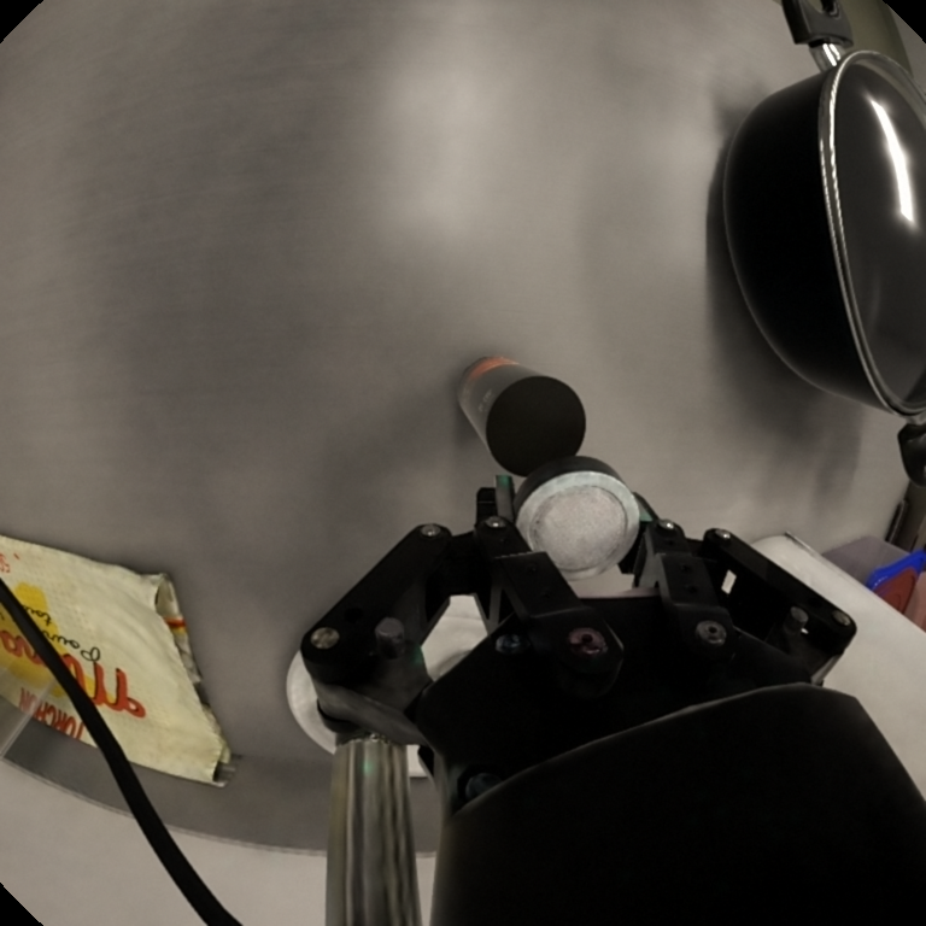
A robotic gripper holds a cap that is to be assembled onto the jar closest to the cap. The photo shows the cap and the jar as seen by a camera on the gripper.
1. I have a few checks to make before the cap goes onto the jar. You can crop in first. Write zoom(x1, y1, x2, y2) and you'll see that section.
zoom(420, 330, 720, 630)
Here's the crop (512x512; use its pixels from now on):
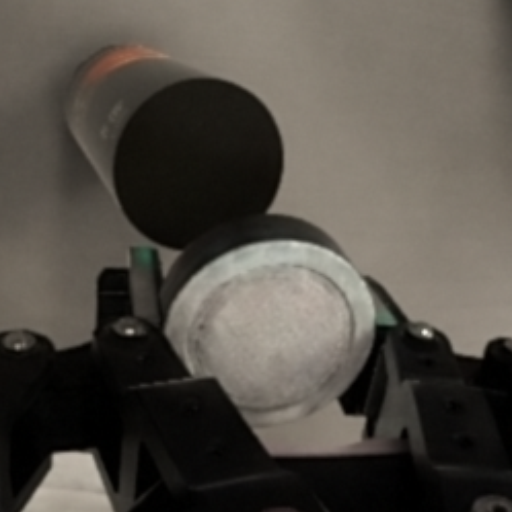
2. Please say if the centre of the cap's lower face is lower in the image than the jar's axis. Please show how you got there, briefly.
Leading end at (258, 308), jar at (201, 167)
Gap along the axis ≈ 29.4 mm
Pushed straight on, it lands at (213, 255)
Its miss has a component of 88.8 px toward the bottom of the picture
Scale that way ≈ 4.21 px/mm
Offset = 88.8 / 4.21 = 21.1 mm
Answer: Yes
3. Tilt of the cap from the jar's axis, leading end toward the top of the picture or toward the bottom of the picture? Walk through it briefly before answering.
Leading end at (258, 308)
10 mm back along its center line: (268, 335)
If it were straight, that would be at (277, 331)
The difference has a component of 4.1 px toward the bottom of the picture
At about 4.84 px/mm, that's 4.1 / 4.84 = 0.8 mm
Its back end leans asin(0.8 / 10) = 5° that way, so its leading end points toward the top of the picture
Answer: Up
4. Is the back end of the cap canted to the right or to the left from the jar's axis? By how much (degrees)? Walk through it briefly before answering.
Leading end at (258, 308)
10 mm back along its center line: (268, 335)
If it were straight, that would be at (277, 331)
The difference has a component of 7.9 px to the left
At about 4.96 px/mm, that's 7.9 / 4.96 = 1.6 mm
Its back end leans asin(1.6 / 10) = 9° that way, so its leading end points to the right
Answer: Left, 9°
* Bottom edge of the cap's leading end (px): (247, 391)
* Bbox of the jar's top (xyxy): [112, 77, 283, 253]
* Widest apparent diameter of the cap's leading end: 202 px
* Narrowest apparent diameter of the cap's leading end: 171 px
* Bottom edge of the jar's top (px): (196, 252)
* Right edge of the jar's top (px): (284, 165)
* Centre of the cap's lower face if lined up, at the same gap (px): (247, 206)
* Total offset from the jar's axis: 21.5 mm
